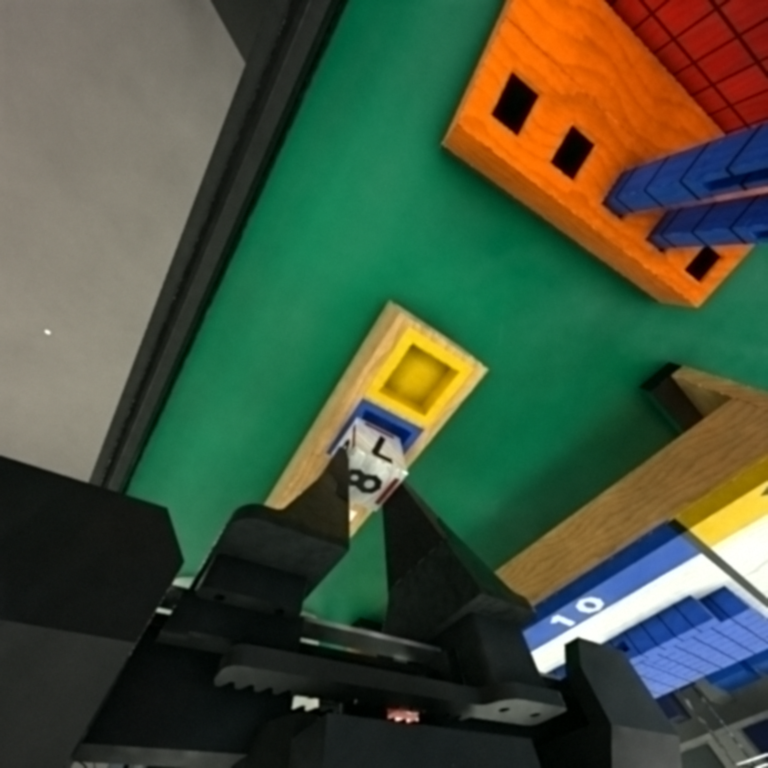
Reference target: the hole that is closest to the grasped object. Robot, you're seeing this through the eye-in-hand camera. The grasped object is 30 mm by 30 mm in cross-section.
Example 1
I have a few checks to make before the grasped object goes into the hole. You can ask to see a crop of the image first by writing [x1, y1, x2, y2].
[320, 350, 480, 510]
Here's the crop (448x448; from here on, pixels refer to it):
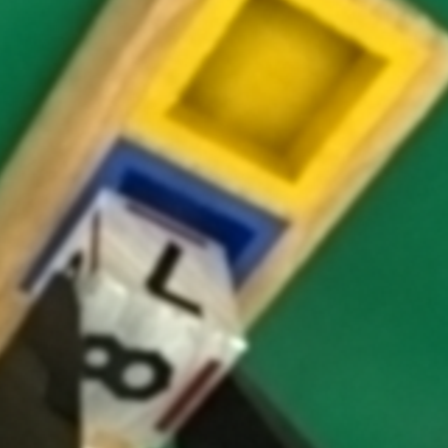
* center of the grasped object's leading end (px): [128, 268]
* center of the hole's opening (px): [154, 255]
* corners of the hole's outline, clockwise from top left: [128, 168], [256, 231], [177, 333], [52, 280]
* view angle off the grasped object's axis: 37°
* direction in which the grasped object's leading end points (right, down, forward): [-0.08, -0.40, 0.91]
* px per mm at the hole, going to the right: 4.6
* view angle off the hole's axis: 37°
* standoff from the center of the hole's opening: 1.0 mm
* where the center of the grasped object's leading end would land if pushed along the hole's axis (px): [128, 265]
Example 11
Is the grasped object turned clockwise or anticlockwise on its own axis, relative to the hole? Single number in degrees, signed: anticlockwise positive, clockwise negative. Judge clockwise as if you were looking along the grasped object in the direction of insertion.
-1
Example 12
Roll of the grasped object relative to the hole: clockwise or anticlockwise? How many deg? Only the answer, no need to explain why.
1° clockwise
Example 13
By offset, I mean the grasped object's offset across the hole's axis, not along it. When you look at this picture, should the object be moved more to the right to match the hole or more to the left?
right
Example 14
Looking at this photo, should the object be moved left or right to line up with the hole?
It should be moved right.
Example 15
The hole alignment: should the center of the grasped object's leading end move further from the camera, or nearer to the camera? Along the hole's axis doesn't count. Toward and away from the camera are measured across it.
nearer
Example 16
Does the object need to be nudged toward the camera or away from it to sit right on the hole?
Toward it
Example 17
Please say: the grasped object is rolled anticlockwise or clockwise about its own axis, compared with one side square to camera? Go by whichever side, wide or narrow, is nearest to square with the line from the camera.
clockwise
